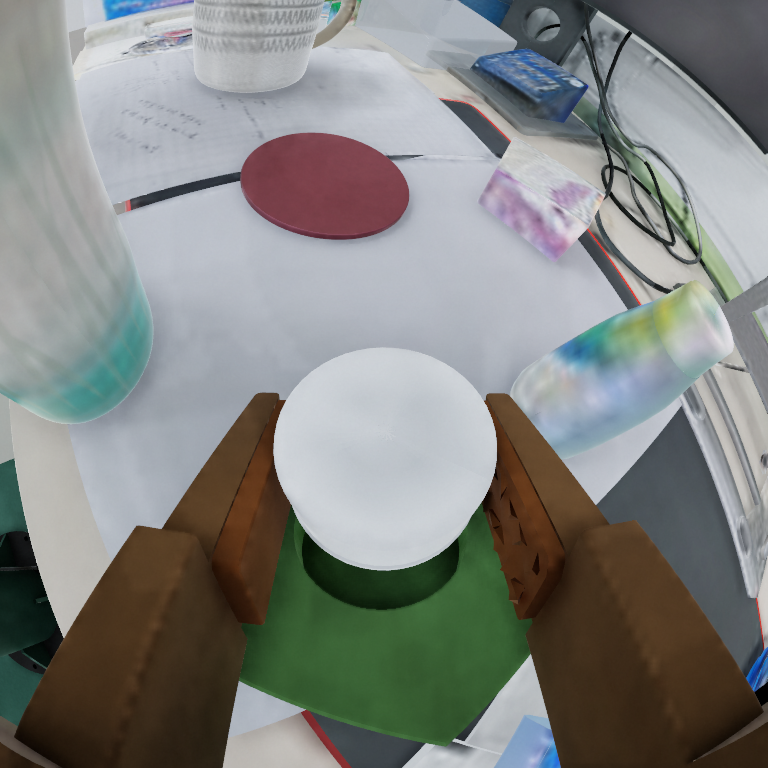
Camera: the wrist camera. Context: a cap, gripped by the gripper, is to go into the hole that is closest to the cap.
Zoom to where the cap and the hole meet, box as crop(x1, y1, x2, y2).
crop(190, 340, 520, 670)
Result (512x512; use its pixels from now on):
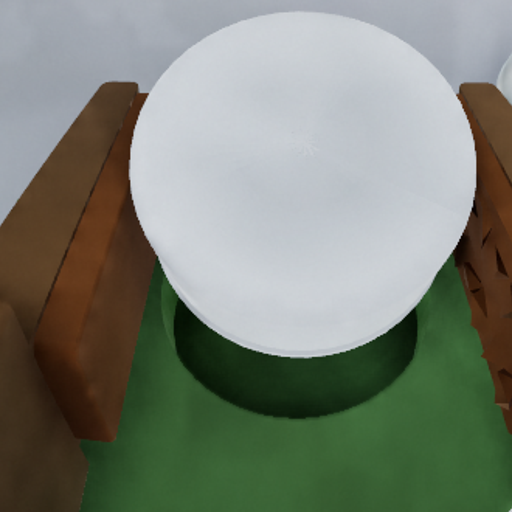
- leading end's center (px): (300, 213)
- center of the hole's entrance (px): (295, 288)
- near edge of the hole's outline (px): (294, 418)
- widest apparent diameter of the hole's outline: 270 px
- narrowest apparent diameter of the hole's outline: 235 px
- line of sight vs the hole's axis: 27.0°
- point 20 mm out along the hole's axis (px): (296, 197)
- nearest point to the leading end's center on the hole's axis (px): (296, 217)
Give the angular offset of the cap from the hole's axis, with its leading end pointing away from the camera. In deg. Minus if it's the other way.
13.6
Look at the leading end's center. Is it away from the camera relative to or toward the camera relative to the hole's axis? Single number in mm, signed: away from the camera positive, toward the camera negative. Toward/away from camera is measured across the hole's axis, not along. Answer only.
0.6
